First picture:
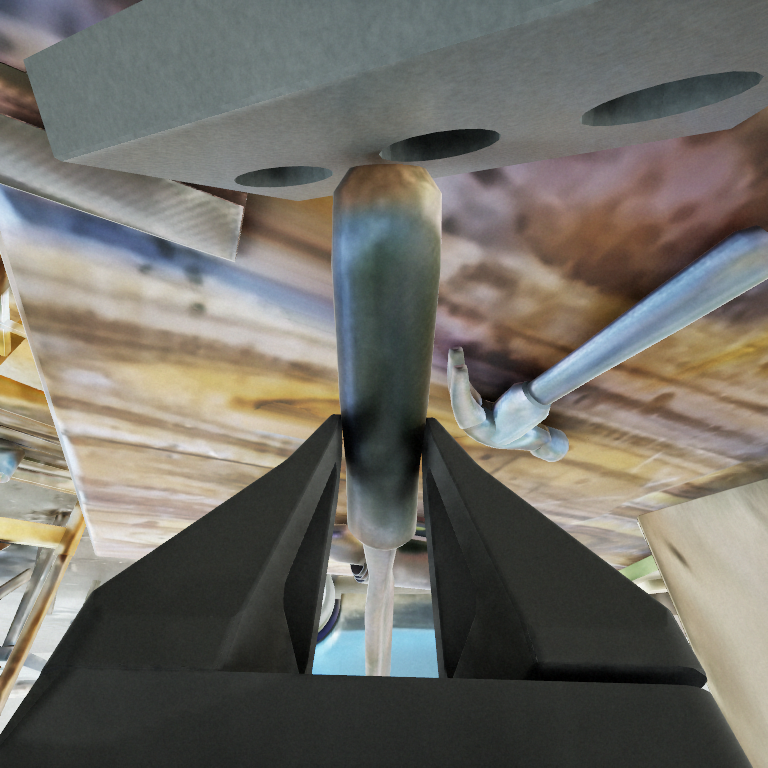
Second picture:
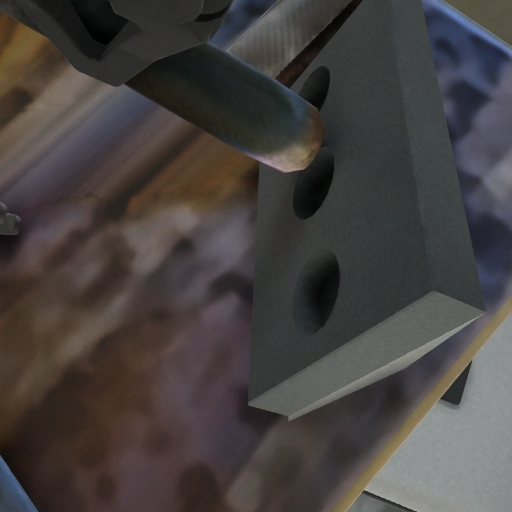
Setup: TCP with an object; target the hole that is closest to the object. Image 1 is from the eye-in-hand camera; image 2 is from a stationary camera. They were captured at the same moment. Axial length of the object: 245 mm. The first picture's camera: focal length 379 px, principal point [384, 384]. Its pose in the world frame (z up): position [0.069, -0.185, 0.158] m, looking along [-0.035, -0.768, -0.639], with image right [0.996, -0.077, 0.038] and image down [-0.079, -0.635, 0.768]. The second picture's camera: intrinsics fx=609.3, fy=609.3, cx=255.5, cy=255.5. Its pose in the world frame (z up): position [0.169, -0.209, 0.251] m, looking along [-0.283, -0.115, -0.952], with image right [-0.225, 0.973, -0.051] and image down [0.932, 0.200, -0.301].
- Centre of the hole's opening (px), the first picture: [438, 147]
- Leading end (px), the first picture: [387, 170]
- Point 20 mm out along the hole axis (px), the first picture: [441, 238]
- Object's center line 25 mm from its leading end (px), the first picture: [385, 278]
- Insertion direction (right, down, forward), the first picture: [-0.09, -0.94, -0.32]
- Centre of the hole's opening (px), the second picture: [312, 182]
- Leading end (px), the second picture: [311, 146]
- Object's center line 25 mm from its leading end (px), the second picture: [249, 111]
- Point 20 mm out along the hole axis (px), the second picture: [262, 159]
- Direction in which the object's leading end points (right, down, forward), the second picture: [0.85, 0.41, 0.33]
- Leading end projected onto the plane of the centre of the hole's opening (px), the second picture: [319, 150]
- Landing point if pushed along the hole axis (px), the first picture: [385, 152]

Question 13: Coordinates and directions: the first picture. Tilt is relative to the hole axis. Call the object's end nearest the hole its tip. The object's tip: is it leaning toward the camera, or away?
toward

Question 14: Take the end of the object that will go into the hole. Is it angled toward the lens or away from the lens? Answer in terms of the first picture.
Toward the lens

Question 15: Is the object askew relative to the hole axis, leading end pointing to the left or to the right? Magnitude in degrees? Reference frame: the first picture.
6° right

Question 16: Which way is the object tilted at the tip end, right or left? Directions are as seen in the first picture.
Right

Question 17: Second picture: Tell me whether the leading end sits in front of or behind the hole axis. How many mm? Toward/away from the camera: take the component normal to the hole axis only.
6 mm behind
